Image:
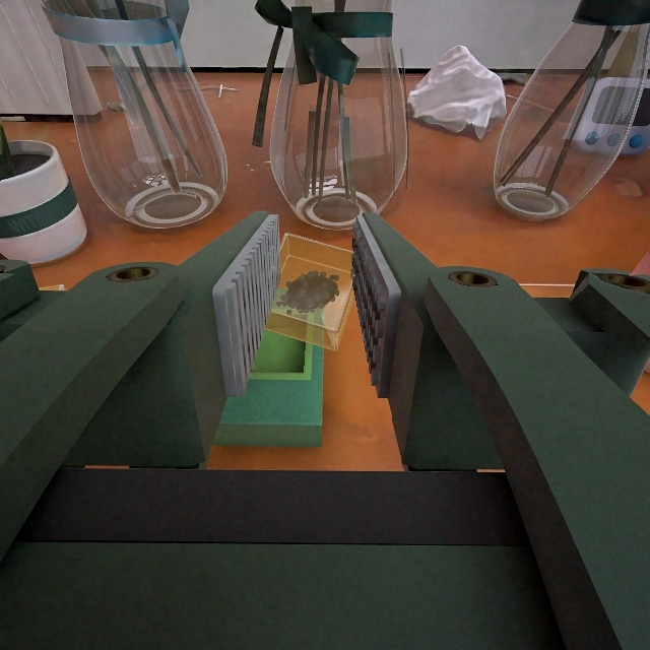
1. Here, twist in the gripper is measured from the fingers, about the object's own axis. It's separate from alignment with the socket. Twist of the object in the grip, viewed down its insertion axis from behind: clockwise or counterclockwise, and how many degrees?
Clockwise 17°
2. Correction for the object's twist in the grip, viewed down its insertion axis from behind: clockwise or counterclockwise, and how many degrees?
Counterclockwise 17°
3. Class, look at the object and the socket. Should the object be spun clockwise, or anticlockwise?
anticlockwise
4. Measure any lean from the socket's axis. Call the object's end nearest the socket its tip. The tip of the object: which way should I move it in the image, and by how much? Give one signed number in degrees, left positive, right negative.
3°
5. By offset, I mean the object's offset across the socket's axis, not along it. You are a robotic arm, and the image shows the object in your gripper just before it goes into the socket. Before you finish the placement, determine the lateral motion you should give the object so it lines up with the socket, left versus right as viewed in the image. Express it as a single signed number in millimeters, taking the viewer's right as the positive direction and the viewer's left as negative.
-17 mm
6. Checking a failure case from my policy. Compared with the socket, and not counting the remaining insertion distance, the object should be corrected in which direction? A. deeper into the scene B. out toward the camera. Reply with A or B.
A
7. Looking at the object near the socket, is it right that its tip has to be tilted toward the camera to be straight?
Yes
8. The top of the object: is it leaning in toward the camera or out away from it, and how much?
In toward the camera, 20 degrees
